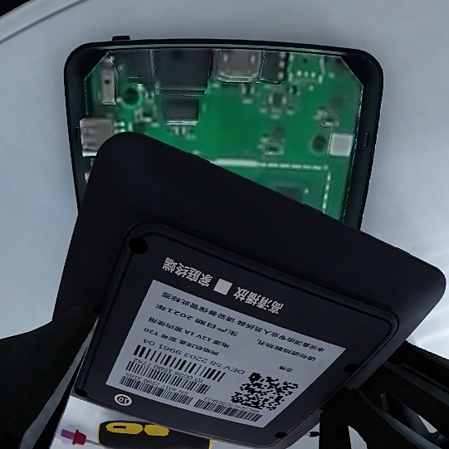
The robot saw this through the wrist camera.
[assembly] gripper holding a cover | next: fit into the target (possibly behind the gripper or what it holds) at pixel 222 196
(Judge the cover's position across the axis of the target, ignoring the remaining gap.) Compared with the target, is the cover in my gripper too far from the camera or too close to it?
It's too far from the camera.

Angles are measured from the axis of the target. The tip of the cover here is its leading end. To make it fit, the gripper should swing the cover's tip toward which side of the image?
Left

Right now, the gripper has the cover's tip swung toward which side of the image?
Right

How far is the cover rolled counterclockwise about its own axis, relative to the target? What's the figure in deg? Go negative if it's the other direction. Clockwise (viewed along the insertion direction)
-23.3

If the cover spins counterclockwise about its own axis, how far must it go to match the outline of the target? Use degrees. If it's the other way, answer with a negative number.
23.3

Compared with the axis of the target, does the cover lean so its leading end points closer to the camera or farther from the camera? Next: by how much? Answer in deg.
0.6° closer

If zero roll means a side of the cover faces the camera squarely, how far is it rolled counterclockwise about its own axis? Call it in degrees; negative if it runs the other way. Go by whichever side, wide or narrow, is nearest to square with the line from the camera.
-24.1

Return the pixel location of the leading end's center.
[223, 342]

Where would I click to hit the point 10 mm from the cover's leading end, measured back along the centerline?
[223, 366]

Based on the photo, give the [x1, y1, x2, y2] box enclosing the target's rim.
[64, 49, 383, 309]

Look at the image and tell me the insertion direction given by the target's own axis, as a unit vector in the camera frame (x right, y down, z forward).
[0.01, -0.44, 0.90]

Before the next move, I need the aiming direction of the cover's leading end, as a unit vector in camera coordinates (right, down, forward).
[0.04, -0.45, 0.89]

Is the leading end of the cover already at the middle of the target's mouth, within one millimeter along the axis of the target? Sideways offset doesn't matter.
No

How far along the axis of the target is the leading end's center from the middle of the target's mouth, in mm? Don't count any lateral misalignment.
39.2 mm

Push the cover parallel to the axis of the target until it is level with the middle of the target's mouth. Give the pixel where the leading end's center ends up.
[222, 272]
